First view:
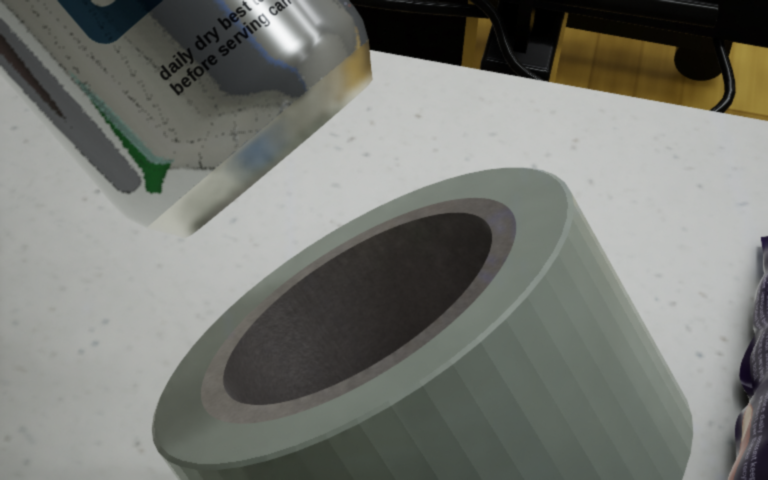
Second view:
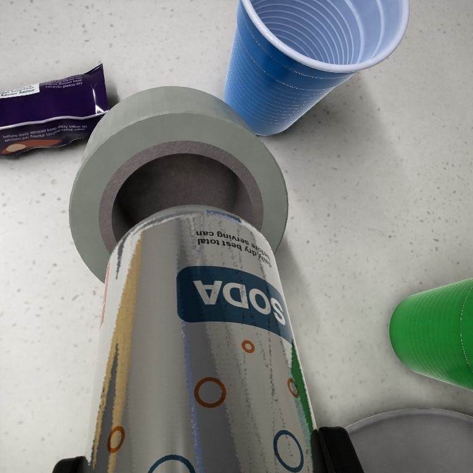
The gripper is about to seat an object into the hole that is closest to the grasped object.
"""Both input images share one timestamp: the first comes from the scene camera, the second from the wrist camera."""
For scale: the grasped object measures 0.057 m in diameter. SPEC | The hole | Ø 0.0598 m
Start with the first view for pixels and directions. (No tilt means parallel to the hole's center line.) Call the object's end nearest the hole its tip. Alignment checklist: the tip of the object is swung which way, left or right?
right
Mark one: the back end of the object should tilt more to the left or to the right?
right
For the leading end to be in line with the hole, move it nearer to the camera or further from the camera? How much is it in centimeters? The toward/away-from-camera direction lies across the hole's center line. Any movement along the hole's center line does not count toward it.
Further, 0.26 cm
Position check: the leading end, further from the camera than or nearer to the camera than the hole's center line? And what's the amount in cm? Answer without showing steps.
Nearer, 0.26 cm
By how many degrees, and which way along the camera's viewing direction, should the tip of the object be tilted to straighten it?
13.9° away from the camera
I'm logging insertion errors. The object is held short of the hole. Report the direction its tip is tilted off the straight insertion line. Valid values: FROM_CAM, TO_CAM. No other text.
TO_CAM
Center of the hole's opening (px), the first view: (355, 303)
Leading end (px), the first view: (279, 159)
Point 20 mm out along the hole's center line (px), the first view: (301, 220)
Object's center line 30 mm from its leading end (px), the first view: (172, 33)
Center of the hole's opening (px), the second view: (184, 220)
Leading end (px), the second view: (191, 252)
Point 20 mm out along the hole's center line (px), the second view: (188, 243)
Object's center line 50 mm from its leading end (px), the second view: (199, 381)
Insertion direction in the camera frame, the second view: [-0.19, -0.47, 0.86]
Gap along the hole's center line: 3.29 cm
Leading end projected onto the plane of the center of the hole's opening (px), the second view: (183, 213)
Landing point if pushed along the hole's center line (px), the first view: (368, 300)
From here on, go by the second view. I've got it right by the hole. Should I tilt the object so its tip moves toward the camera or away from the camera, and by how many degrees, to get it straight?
Tip away from the camera, 14.9°
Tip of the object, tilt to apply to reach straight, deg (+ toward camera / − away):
-14.9°
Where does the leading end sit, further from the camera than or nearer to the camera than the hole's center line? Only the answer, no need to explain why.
Nearer
